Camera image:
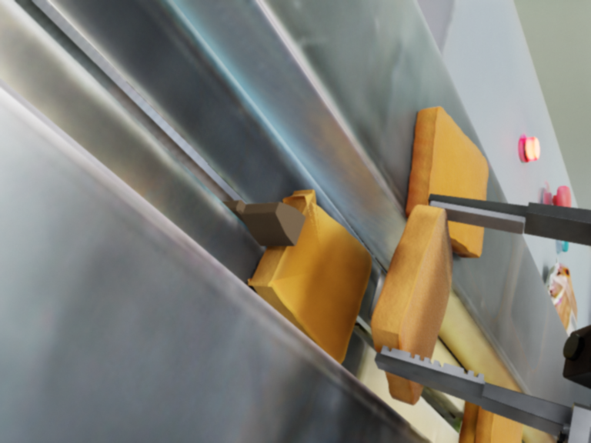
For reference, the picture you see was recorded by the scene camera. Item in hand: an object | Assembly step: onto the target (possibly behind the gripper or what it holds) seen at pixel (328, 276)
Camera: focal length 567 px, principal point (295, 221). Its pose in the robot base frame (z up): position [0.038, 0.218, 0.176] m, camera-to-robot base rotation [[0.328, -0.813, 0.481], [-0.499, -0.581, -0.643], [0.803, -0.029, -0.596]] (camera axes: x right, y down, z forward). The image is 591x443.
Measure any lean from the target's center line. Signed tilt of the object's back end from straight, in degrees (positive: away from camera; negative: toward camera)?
+13°
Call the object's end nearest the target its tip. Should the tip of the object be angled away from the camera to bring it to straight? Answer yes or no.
yes
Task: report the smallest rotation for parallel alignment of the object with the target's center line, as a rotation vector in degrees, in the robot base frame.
[-16, 3, 0]
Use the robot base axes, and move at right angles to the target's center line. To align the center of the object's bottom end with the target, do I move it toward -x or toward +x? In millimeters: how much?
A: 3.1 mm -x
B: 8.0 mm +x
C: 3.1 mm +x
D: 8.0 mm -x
A
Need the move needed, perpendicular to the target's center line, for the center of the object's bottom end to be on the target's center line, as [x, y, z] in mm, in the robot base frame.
[-3.1, 26.2, 0.0]
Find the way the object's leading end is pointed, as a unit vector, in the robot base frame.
[0.06, 0.28, -0.96]
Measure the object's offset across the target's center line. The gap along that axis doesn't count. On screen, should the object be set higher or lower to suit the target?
higher
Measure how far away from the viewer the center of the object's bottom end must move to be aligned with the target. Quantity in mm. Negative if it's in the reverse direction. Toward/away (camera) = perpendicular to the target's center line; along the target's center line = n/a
-24.5
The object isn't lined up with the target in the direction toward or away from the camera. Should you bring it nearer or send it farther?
Nearer
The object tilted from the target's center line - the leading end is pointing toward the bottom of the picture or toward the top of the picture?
up
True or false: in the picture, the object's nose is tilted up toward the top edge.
True
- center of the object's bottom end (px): (404, 299)
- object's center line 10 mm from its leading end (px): (424, 304)
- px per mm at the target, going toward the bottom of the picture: 2.0
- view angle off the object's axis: 77°
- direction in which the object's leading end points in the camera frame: [-0.89, -0.18, 0.42]
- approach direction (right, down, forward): [-0.80, 0.03, 0.60]
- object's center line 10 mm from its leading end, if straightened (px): (423, 300)
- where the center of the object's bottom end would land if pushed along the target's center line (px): (352, 296)
